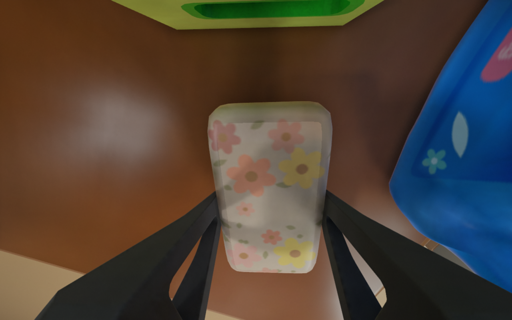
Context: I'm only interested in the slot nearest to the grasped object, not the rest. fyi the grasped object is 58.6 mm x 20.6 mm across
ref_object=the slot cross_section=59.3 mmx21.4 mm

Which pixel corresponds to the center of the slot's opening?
(270, 10)

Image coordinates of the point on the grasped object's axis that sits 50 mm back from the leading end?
(269, 193)

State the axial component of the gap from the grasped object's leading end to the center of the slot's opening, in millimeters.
35.9 mm

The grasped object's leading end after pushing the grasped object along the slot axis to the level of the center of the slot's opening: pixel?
(269, 6)

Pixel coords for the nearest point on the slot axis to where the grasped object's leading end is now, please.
(268, 101)

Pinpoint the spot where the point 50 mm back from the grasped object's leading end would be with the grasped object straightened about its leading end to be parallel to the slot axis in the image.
(266, 194)

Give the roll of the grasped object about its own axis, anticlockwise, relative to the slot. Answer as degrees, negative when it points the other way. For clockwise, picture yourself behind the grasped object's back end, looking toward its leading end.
-0.6

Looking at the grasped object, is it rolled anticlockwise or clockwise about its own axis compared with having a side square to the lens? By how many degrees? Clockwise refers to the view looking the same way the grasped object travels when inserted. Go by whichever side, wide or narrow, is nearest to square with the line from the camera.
Clockwise, 0.1°

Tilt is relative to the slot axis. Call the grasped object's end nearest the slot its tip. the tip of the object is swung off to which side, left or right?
left

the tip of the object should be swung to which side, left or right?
right

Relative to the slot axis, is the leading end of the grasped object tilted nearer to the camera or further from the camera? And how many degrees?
Nearer, 0.9°

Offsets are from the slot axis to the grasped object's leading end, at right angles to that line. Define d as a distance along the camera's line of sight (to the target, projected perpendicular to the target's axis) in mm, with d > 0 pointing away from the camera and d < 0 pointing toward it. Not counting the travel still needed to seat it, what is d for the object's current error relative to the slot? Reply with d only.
-4.9

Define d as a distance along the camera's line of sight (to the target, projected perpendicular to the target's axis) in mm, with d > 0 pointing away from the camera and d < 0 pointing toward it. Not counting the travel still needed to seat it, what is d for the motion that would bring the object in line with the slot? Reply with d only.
4.9

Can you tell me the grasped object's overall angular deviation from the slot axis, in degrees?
2.2°
